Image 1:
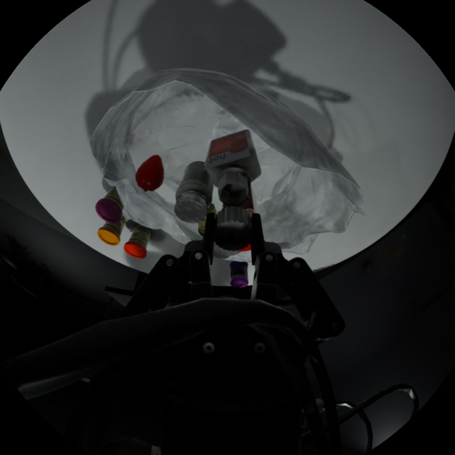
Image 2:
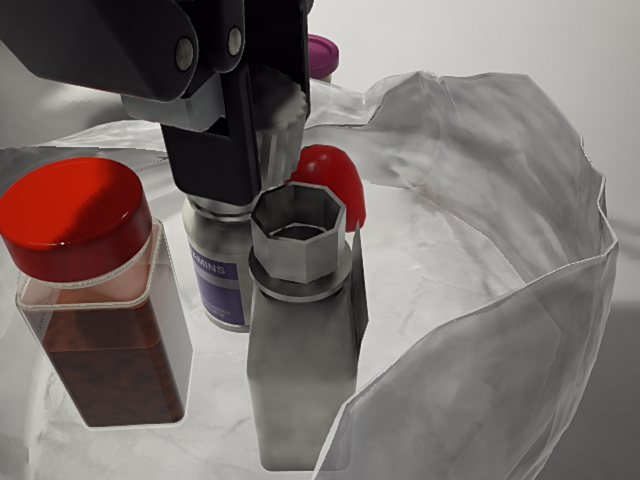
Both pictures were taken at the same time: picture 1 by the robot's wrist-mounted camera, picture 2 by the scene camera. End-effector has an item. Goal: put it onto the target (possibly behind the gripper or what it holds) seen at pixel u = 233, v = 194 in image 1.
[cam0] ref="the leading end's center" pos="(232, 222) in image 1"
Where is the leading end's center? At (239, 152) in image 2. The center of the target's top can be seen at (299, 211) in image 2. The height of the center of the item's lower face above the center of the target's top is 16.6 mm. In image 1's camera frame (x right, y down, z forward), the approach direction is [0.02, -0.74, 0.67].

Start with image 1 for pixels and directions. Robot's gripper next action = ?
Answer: Tilt the item's back end 10° away from the viewer, pivoting on its leading end. Shift the item 17.0 mm toward the viewer. Then guide it straight on.
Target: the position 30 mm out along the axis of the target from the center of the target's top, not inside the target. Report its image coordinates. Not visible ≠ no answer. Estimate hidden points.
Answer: (233, 219)
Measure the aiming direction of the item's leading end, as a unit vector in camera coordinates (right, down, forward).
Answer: [0.02, -0.62, 0.79]
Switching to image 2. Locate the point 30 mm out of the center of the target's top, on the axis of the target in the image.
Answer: (296, 121)
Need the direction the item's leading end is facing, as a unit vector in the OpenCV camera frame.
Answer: [-0.16, 0.67, 0.73]
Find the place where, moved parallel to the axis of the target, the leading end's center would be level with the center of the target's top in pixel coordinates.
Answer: (244, 198)
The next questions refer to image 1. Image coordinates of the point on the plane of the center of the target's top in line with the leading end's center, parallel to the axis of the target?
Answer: (233, 209)
